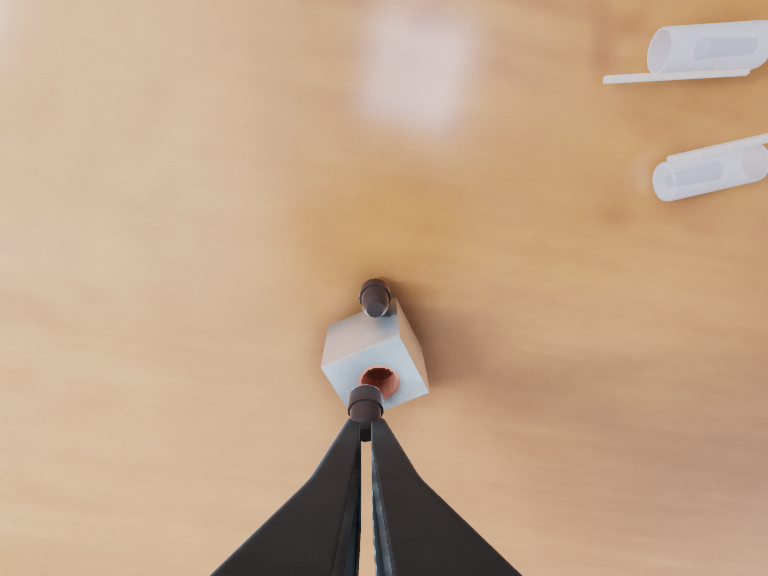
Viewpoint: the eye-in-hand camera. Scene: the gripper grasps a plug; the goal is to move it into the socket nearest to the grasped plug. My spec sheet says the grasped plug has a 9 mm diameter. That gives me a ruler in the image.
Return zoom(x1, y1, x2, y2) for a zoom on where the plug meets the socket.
zoom(300, 350, 420, 470)
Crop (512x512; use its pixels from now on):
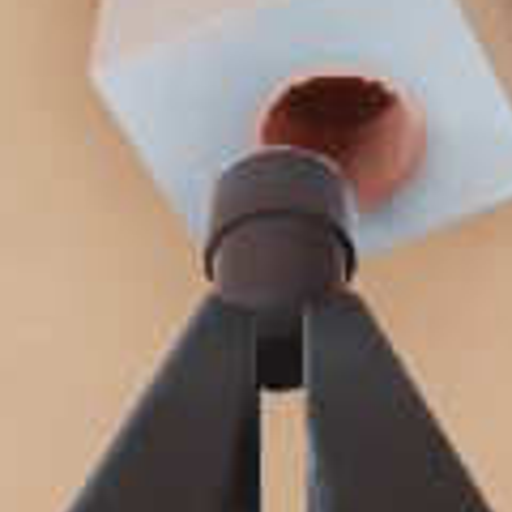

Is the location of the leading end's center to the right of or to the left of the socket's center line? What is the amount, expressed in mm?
4 mm left

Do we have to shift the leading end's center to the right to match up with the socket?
Yes

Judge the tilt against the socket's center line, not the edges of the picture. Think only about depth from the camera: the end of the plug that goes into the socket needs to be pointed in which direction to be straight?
Away from the camera

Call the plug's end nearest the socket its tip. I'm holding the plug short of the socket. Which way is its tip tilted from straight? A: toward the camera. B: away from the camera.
A

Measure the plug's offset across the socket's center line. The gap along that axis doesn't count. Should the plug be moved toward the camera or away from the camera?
toward the camera

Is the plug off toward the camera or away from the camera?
away from the camera
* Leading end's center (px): (280, 190)
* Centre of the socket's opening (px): (337, 139)
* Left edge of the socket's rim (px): (260, 139)
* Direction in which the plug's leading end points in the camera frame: [-0.03, -0.55, 0.84]
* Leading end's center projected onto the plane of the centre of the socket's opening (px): (281, 149)
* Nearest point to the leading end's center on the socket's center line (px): (338, 179)
